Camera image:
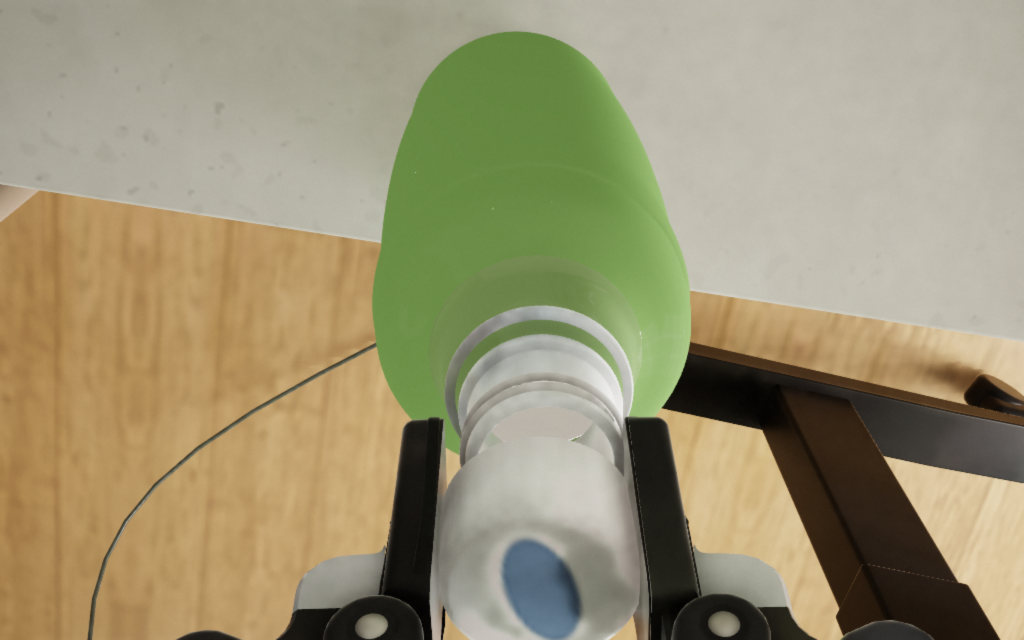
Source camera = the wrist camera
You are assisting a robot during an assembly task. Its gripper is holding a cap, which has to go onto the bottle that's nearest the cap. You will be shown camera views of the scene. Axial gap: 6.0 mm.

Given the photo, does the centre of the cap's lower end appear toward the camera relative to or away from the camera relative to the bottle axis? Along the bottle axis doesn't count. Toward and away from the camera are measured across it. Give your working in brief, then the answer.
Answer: Leading end at [537, 513], bottle at [545, 468]
Gap along the axis ≈ 6.0 mm
Pushed straight on, it lands at [536, 492]
Its miss has a component of 23.4 px away from the camera
Scale that way ≈ 5.3 px/mm
Offset = 23.4 / 5.3 = 4.4 mm
So: away
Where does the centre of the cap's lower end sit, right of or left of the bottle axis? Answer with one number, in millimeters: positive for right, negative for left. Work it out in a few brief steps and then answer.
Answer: Leading end at [537, 513], bottle at [545, 468]
Gap along the axis ≈ 6.0 mm
Pushed straight on, it lands at [536, 492]
Its miss has a component of 11.0 px left
Scale that way ≈ 6.25 px/mm
Offset = 11.0 / 6.25 = 1.8 mm
So: -1.8
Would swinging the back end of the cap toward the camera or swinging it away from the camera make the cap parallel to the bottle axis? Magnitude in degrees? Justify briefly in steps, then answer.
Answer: If it were straight, the cap would be seen about 35° from end-on
It's seen about 40° from end-on
Its back end leans 40 - 35 = 5° away from the camera, so its leading end points toward the camera
So: toward, 5°
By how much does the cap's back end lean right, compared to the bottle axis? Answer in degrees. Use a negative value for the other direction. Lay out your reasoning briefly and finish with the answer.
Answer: Leading end at [537, 513]
10 mm back along its center line: [539, 557]
If it were straight, that would be at [539, 552]
The difference has a component of 0.5 px left
At about 6.75 px/mm, that's 0.5 / 6.75 = 0.1 mm
Its back end leans asin(0.1 / 10) = 1° that way, so its leading end points right
So: -1
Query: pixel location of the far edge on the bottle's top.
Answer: [550, 535]
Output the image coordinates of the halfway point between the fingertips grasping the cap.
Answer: [536, 461]
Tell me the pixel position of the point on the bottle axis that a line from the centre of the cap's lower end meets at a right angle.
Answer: [547, 489]
